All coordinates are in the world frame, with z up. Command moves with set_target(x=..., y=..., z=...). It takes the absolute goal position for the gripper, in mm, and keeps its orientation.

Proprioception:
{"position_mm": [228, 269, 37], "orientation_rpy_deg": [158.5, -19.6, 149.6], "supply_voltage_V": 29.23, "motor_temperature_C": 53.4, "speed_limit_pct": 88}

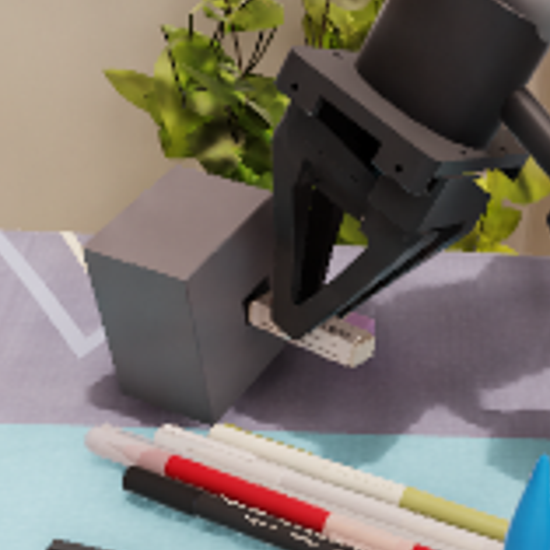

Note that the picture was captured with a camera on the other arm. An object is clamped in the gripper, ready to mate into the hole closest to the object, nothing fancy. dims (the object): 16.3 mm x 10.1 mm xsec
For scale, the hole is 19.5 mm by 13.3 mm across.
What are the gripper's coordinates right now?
[228, 269, 37]
